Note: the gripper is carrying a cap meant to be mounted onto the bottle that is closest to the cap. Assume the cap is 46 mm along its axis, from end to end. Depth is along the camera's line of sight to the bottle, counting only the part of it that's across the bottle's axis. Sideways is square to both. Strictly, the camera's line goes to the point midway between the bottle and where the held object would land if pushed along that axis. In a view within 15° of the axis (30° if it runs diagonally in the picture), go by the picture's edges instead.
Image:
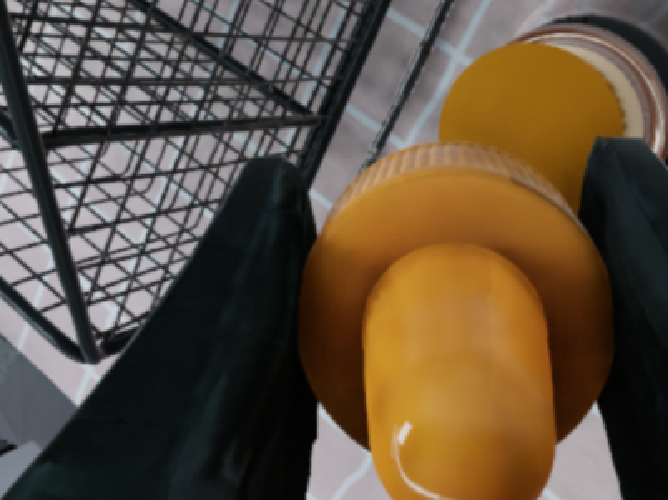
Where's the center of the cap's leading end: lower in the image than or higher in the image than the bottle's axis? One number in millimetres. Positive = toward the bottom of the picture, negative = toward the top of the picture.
+11.0
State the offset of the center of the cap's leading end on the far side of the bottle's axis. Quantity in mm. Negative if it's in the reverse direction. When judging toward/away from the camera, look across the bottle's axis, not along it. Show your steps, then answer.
Leading end at (449,275), bottle at (525,139)
Gap along the axis ≈ 18.6 mm
Pushed straight on, it lands at (502,241)
Its miss has a component of 66.8 px to the far side
Scale that way ≈ 6.96 px/mm
Offset = 66.8 / 6.96 = 9.6 mm
=> +9.6
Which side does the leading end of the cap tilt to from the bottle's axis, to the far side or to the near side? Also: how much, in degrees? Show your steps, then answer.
Leading end at (449,275)
30 mm back along its center line: (454,373)
If it were straight, that would be at (306,367)
The difference has a component of 112.3 px to the near side
At about 10.17 px/mm, that's 112.3 / 10.17 = 11.0 mm
Its rear end leans asin(11.0 / 30) = 22° that way, so its leading end points to the far side
=> far side, 22°
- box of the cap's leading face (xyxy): [315, 140, 587, 404]
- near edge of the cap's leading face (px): (569,207)
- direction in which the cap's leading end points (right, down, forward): [0.09, -0.12, 0.99]
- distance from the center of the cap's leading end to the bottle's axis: 14.6 mm
